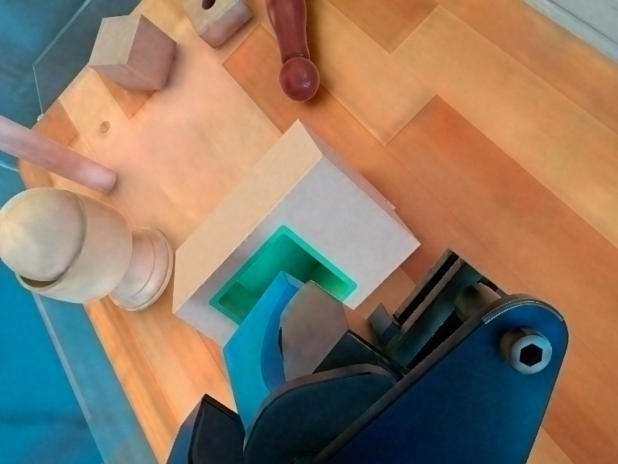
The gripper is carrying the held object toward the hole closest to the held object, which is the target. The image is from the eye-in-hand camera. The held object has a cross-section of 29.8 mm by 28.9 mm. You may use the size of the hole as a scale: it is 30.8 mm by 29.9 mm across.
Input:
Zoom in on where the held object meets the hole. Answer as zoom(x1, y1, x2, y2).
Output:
zoom(160, 130, 440, 410)
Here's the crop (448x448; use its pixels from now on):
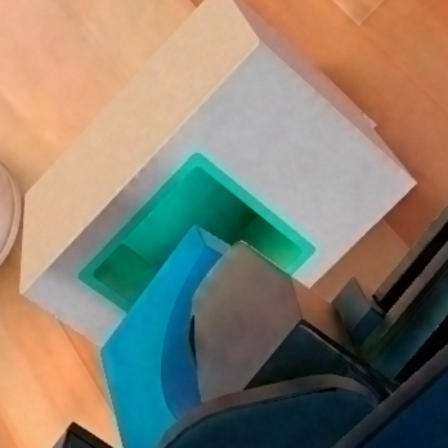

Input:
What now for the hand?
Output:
Tilt the held object's tail end 5 degrees to the left, pivoting on its leading end. Roll it 6 degrees clockwise, as seen from its tail end. Move the held object 1.4 mm to the right and 2.7 mm nearer to the camera. Then push it straight in.

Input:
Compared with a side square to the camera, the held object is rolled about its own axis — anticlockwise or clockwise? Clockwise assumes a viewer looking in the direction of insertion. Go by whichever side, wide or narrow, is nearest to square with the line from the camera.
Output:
anticlockwise

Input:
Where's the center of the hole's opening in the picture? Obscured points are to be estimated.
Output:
(198, 262)

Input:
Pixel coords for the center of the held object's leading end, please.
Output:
(207, 321)

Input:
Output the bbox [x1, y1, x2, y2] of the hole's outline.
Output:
[90, 164, 303, 352]

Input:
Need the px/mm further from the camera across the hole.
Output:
4.3

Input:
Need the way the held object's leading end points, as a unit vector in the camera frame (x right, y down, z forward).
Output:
[-0.25, -0.35, 0.90]

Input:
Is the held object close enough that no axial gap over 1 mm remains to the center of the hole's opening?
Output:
no

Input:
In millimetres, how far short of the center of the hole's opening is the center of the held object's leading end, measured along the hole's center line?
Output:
16.8 mm

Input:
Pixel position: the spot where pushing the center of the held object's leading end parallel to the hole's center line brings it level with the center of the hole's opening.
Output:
(195, 275)

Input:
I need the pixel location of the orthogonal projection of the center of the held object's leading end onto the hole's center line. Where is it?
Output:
(211, 307)
